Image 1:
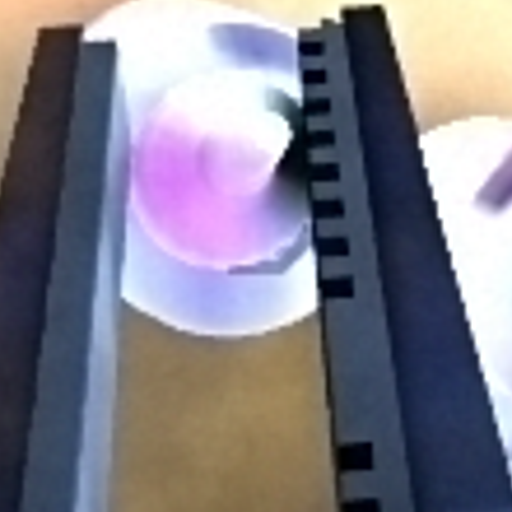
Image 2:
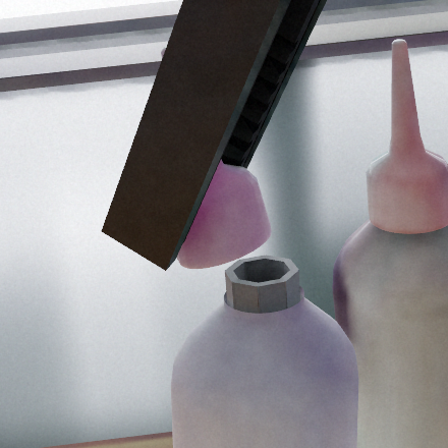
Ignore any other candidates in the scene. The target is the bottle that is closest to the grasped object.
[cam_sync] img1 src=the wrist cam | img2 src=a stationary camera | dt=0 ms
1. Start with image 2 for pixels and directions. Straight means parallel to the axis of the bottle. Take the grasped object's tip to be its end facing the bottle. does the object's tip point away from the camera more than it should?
no
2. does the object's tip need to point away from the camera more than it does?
yes
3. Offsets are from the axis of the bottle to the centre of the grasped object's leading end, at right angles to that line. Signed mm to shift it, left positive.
-5.8 mm
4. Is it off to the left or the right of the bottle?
left
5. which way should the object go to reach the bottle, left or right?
right
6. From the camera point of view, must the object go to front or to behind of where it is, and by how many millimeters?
To behind, 1.5 mm
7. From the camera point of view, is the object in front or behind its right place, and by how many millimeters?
In front, 1.5 mm
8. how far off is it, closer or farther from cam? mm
closer, 1.5 mm
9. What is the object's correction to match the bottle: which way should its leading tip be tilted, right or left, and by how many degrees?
Left, 11 degrees
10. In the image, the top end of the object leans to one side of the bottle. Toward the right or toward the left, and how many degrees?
Toward the left, 11°
